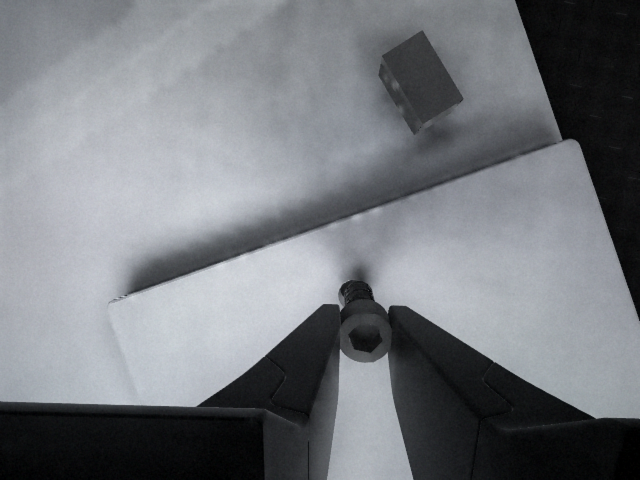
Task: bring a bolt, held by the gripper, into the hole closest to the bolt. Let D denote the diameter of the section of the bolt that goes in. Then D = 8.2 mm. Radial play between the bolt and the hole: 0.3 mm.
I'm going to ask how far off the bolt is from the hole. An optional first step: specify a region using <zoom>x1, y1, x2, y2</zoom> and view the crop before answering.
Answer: <zoom>300, 230, 400, 330</zoom>
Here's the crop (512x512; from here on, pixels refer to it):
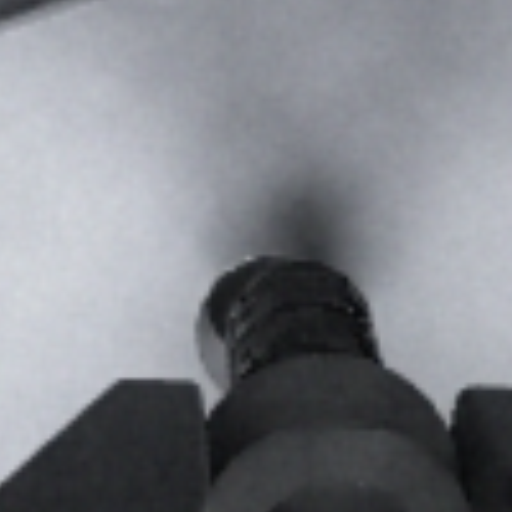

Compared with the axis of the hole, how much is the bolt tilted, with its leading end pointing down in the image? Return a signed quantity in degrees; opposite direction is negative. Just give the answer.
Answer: -11

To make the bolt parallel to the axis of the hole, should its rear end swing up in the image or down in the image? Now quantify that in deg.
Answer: 11° up

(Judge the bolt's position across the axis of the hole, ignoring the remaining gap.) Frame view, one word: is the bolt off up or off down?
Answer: up

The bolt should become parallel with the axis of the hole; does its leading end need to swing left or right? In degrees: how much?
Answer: 3° right

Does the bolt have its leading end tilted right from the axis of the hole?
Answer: no

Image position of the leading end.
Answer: (297, 327)

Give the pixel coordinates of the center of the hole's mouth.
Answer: (275, 332)

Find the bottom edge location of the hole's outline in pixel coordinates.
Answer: (274, 409)

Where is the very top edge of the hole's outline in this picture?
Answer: (275, 255)

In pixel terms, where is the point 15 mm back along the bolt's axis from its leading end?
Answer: (315, 433)

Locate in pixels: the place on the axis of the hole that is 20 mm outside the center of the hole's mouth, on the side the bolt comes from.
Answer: (276, 401)

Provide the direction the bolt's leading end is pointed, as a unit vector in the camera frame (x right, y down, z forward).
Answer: [0.03, -0.23, 0.97]

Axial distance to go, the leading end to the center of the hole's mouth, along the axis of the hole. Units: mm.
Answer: Hard to tell when looking along the axis: about 0 to 10 mm. A side view would help.

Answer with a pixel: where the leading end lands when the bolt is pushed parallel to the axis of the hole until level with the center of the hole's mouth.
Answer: (296, 313)

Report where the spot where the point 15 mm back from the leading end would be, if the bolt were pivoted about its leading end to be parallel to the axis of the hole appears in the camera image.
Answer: (301, 377)
